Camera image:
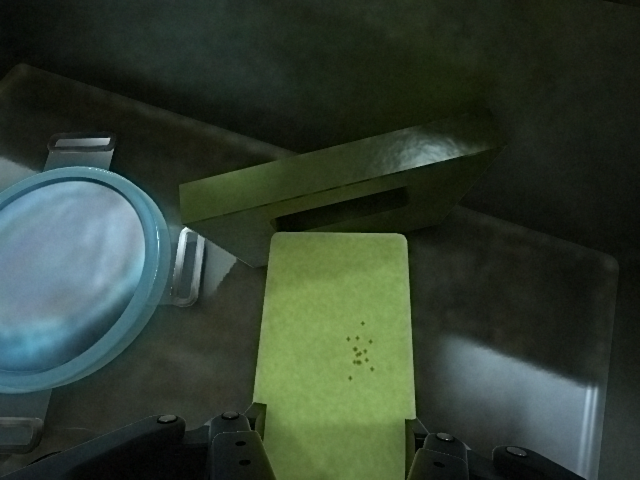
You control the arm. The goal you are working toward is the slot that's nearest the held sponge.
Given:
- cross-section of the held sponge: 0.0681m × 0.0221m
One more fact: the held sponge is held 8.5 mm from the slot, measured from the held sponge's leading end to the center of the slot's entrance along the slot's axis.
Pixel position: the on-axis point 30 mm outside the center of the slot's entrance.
(358, 270)

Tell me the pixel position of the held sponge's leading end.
(338, 237)

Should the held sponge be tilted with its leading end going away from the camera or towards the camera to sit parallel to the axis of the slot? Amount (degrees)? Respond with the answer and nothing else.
3 deg towards

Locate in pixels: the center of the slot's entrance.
(343, 212)

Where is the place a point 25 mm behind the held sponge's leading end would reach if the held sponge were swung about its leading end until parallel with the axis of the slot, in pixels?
(349, 283)

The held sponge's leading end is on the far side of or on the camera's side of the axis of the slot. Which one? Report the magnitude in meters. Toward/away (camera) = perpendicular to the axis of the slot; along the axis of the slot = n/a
0.011 m to the far side

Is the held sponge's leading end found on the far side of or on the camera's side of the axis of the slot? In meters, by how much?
0.011 m to the far side

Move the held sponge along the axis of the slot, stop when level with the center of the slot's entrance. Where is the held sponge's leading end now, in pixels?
(334, 222)

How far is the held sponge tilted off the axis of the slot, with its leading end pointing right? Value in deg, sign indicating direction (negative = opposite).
15

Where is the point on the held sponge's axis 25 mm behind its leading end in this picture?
(336, 284)

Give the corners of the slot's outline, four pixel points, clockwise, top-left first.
(266, 219), (420, 182), (409, 205), (279, 236)

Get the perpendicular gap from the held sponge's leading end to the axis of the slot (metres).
0.013
